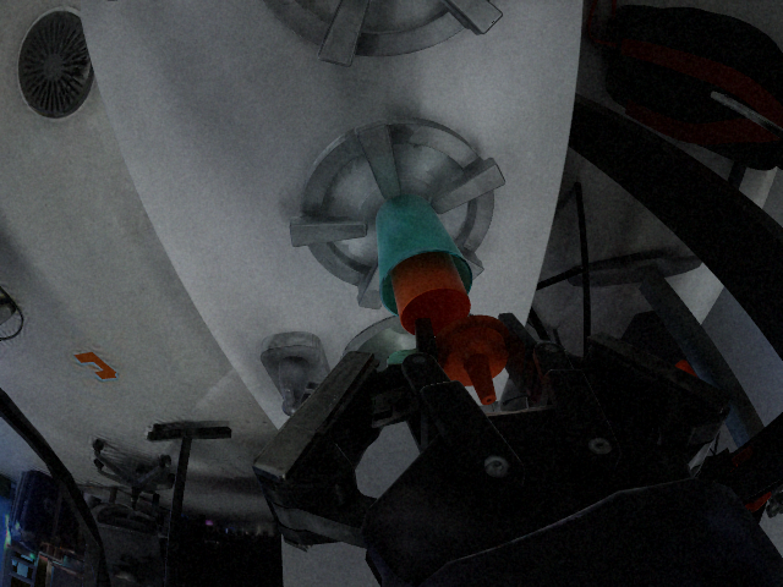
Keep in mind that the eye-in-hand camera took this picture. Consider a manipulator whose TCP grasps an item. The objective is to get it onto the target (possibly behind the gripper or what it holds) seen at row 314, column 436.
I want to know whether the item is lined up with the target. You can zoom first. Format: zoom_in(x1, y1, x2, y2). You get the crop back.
zoom_in(300, 220, 550, 470)
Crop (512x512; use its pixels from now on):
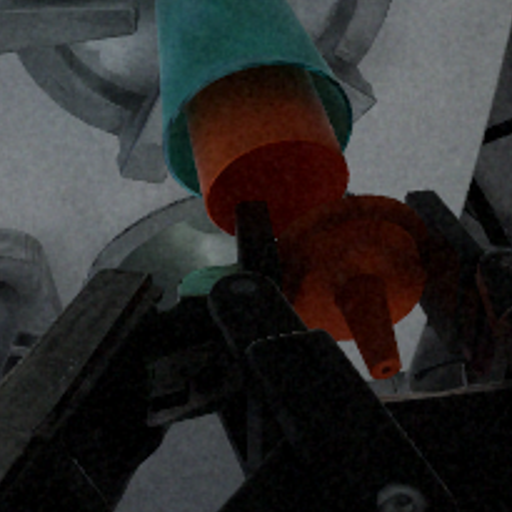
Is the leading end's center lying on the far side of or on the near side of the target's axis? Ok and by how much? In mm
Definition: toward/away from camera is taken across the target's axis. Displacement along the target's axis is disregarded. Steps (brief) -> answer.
Leading end at [348, 260], target at [278, 193]
Gap along the axis ≈ 24.5 mm
Pushed straight on, it lands at [319, 178]
Its miss has a component of 1.9 px to the near side
Scale that way ≈ 2.82 px/mm
Offset = 1.9 / 2.82 = 0.7 mm
Answer: near side, 0.7 mm
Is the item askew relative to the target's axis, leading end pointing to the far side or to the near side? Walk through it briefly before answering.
Leading end at [348, 260]
30 mm back along its center line: [386, 370]
If it were straight, that would be at [389, 382]
The difference has a component of 10.9 px to the near side
At about 2.23 px/mm, that's 10.9 / 2.23 = 4.9 mm
Its rear end leans asin(4.9 / 30) = 9° that way, so its leading end points to the far side
Answer: far side
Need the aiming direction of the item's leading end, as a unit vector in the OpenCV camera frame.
[-0.08, -0.57, 0.82]
